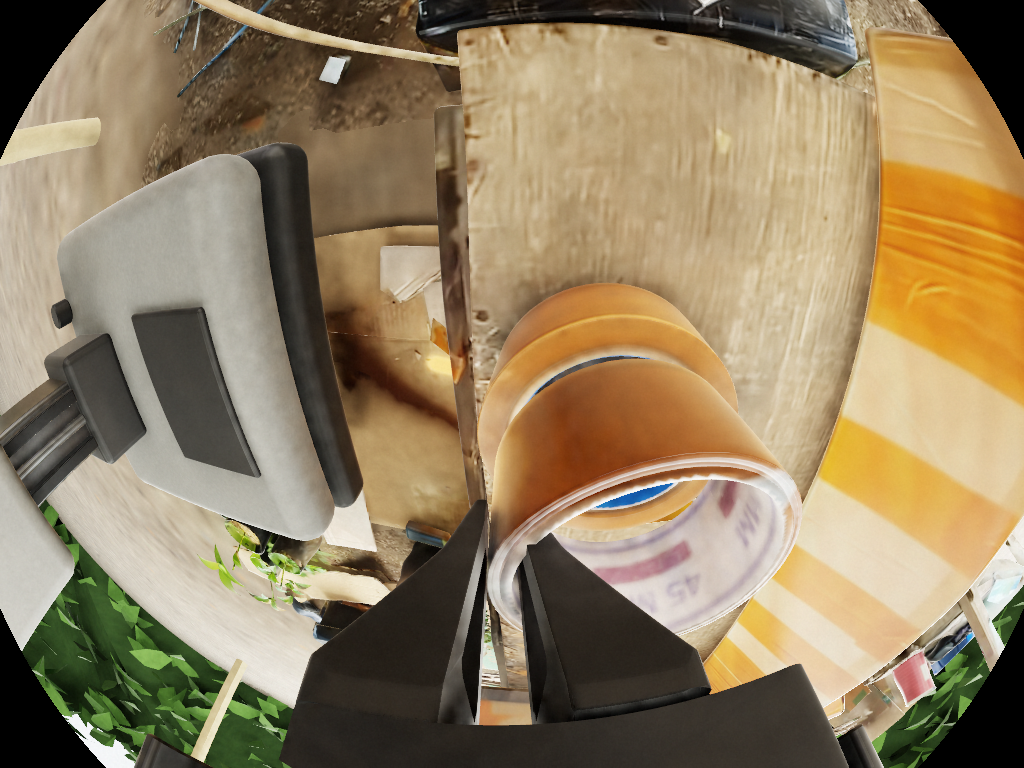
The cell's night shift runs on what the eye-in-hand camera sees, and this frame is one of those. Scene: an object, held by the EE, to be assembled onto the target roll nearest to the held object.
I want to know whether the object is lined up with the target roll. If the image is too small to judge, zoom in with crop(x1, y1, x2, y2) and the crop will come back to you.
crop(390, 160, 900, 670)
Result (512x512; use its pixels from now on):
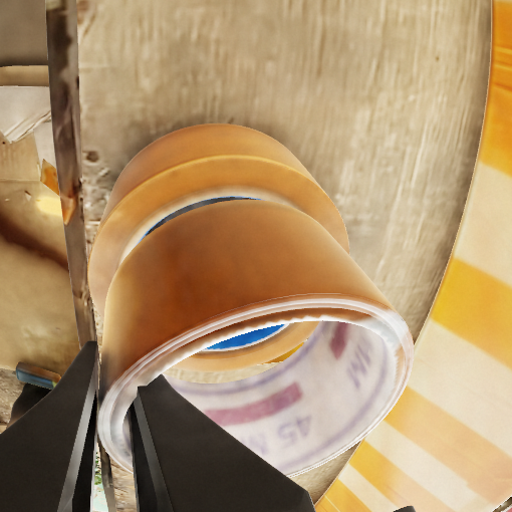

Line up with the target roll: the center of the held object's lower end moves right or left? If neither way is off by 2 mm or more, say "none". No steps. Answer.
none

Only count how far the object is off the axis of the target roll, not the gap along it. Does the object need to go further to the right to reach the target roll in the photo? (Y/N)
N

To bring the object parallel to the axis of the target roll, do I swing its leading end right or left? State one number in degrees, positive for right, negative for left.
4

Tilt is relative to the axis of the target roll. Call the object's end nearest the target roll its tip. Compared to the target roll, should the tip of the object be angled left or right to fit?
Right.

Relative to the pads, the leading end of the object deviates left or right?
Right
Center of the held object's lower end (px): (230, 315)
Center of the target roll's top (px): (222, 286)
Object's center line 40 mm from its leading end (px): (254, 407)
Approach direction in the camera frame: [0.11, -0.48, 0.87]
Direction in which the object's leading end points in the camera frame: [0.04, -0.47, 0.88]
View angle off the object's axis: 43 degrees
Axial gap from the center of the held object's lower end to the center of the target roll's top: 18.3 mm
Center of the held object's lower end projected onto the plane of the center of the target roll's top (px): (225, 283)
